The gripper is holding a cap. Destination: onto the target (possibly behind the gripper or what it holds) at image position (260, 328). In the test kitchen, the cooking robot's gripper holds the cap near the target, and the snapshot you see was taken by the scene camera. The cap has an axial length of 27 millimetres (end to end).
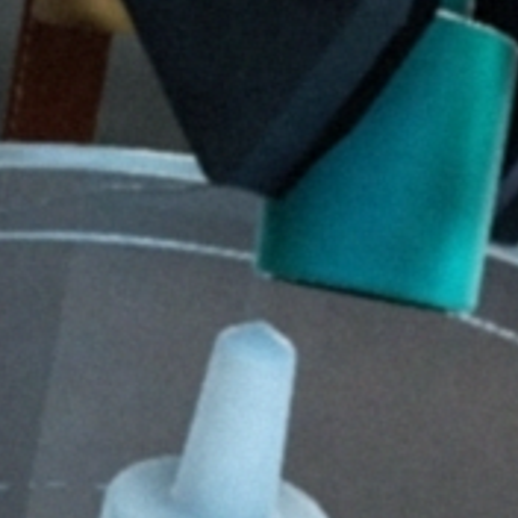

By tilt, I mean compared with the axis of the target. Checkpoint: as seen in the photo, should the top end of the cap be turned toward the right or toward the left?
right
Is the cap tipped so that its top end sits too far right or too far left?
left
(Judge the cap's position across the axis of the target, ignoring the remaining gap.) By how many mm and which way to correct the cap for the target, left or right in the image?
6.9 mm left
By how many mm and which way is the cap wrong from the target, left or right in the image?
6.9 mm right
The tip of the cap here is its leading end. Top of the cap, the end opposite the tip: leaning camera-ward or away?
Away
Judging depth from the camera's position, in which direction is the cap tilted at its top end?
Away from the camera's position
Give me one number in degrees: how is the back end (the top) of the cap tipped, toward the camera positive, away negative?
-23°
